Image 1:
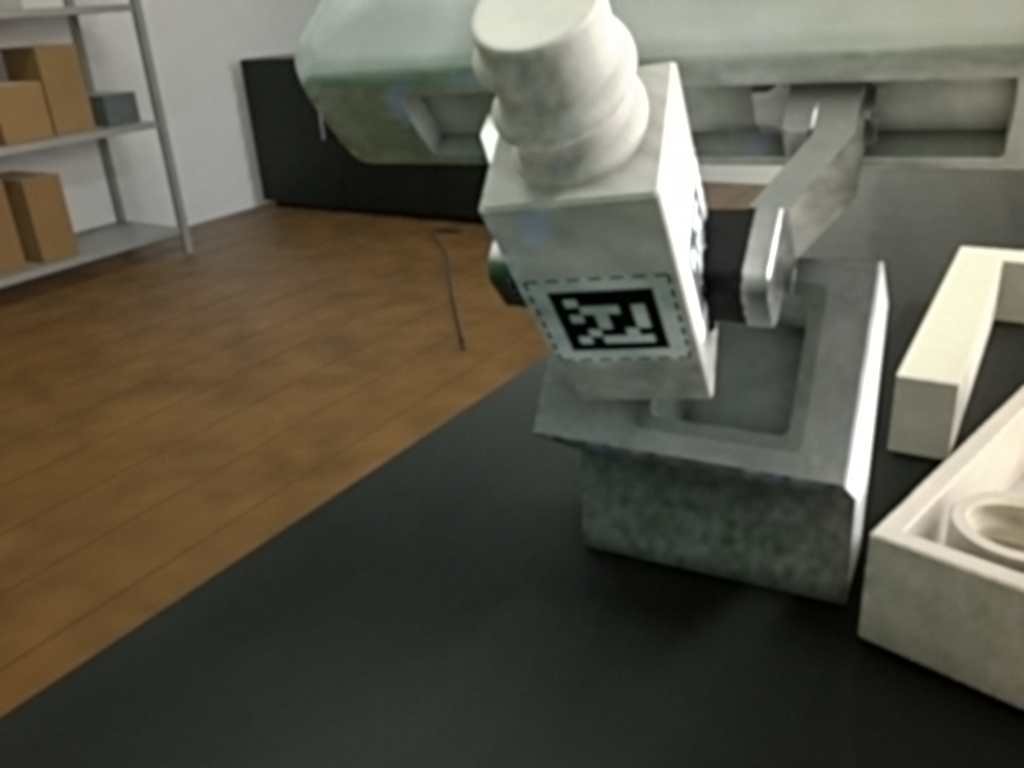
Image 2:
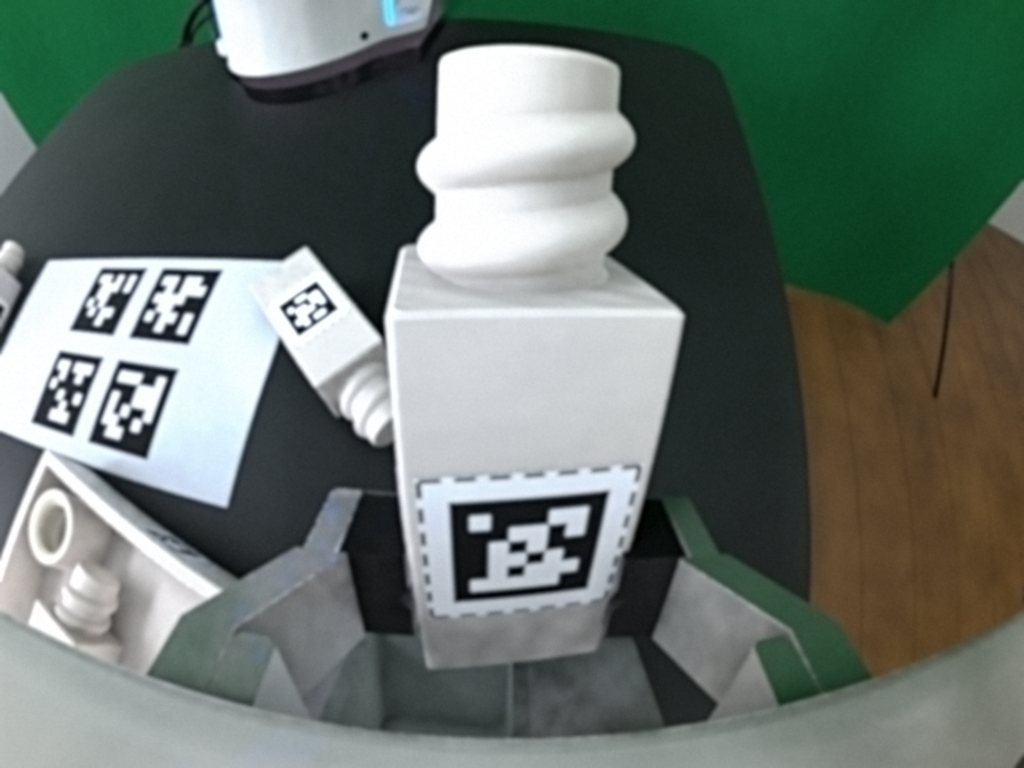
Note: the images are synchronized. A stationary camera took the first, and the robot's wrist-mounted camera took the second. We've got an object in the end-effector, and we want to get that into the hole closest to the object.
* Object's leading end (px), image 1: [647, 342]
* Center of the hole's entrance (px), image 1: [727, 357]
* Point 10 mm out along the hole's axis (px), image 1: [719, 348]
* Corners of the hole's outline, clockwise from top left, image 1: [672, 285], [811, 296], [787, 436], [648, 415]
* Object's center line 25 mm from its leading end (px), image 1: [624, 272]
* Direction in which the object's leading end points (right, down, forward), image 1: [0.31, 0.51, 0.80]
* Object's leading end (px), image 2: [501, 598]
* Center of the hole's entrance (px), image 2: [433, 679]
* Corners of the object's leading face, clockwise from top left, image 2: [421, 547], [559, 536], [597, 651], [427, 671]
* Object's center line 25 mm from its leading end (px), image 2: [506, 504]
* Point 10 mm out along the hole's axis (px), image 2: [431, 644]
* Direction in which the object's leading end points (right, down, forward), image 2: [-0.05, 0.88, 0.47]
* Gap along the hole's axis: 2.09 cm
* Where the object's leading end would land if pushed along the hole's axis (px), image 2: [497, 676]
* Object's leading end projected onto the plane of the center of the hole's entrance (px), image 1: [671, 361]

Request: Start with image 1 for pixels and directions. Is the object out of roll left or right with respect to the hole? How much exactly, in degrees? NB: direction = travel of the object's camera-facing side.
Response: 10.0° right

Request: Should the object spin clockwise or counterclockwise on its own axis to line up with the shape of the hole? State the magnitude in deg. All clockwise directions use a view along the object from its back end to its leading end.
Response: 10.0° clockwise

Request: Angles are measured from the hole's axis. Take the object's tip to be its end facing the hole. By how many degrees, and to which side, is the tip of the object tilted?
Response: 4.8° to the left

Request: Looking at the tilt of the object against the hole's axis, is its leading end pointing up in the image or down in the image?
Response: Down

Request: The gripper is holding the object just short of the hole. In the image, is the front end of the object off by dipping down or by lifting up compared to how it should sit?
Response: down

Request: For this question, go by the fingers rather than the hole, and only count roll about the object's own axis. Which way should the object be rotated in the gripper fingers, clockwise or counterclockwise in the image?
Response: Clockwise

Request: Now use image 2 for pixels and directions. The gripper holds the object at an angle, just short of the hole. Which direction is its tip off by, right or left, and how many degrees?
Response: Right, 1.8 degrees

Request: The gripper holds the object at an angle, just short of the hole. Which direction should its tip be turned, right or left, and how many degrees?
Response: Left, 1.8 degrees
